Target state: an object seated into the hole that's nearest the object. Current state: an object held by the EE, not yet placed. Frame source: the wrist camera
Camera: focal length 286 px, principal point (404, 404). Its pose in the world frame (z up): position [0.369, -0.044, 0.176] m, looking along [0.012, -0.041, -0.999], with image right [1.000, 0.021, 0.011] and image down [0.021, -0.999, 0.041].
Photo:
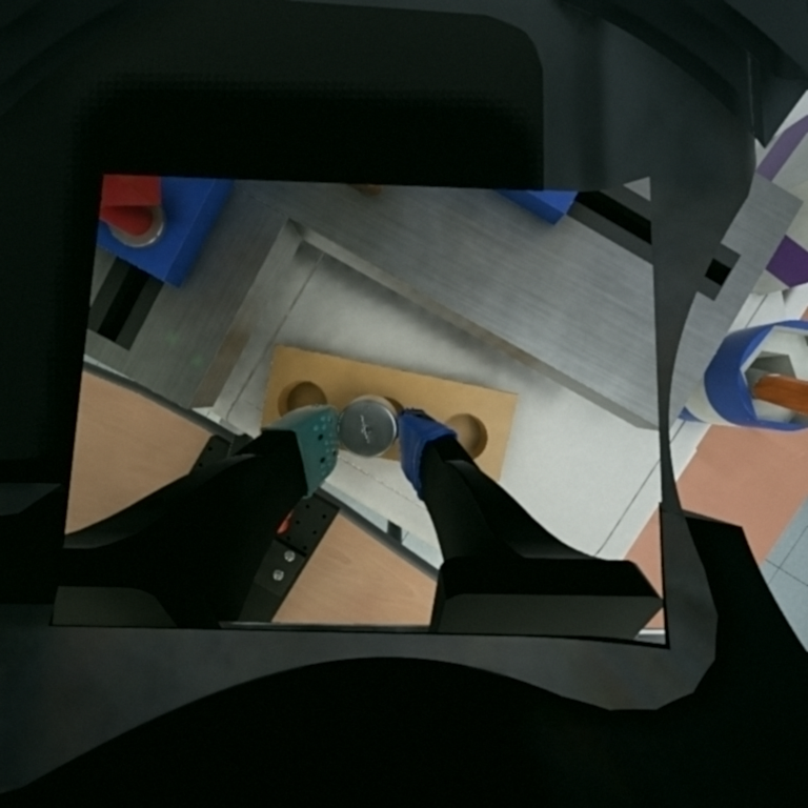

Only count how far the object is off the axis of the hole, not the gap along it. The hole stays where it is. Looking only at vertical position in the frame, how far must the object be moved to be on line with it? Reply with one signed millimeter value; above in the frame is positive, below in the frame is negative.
-1.9 mm

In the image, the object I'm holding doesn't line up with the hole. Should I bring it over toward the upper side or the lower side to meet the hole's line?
lower

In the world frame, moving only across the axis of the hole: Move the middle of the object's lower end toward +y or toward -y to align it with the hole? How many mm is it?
-y, 1.8 mm

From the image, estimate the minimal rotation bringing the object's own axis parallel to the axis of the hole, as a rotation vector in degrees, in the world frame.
[-6, 0, 0]

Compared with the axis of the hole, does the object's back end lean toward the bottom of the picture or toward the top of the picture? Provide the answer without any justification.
down

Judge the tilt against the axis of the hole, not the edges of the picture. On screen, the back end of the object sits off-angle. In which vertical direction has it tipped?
Down

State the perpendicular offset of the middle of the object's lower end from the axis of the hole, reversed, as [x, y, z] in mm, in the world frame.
[4.5, -1.8, 0.0]

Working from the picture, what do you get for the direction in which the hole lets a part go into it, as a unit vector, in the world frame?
[0.00, 0.00, -1.00]
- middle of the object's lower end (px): (370, 421)
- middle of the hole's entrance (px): (383, 421)
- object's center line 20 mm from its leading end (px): (365, 432)
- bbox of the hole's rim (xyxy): [358, 396, 408, 446]
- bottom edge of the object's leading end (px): (371, 448)
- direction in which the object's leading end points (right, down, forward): [-0.01, -0.15, 0.99]

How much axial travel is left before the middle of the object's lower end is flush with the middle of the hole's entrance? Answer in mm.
Unclear from nearly end-on: probably 16 to 32 mm. A look from the side would settle it.
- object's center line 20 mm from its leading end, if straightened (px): (365, 427)
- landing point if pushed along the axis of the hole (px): (374, 417)
